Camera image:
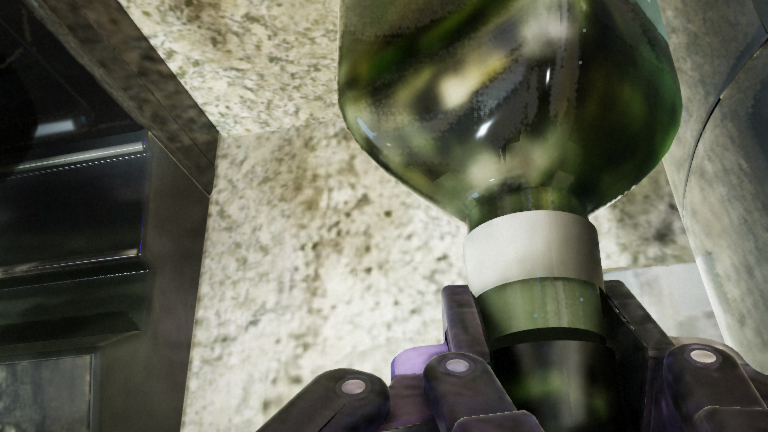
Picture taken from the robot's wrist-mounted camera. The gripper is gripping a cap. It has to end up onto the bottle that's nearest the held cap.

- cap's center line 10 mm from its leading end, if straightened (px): [549, 406]
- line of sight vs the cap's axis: 75°
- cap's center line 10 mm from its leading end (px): [549, 407]
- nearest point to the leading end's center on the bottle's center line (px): [544, 360]
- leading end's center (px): [543, 361]
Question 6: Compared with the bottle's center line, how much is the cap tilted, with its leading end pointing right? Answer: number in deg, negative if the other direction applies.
0
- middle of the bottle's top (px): [543, 348]
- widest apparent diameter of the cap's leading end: 143 px
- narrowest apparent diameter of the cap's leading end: 36 px
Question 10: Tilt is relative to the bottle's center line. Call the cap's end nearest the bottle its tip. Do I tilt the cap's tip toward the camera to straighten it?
No.
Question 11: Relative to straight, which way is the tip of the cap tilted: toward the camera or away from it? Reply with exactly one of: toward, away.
toward
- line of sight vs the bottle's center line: 72°
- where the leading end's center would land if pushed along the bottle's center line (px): [541, 349]
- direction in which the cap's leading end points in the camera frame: [-0.02, -0.89, 0.45]
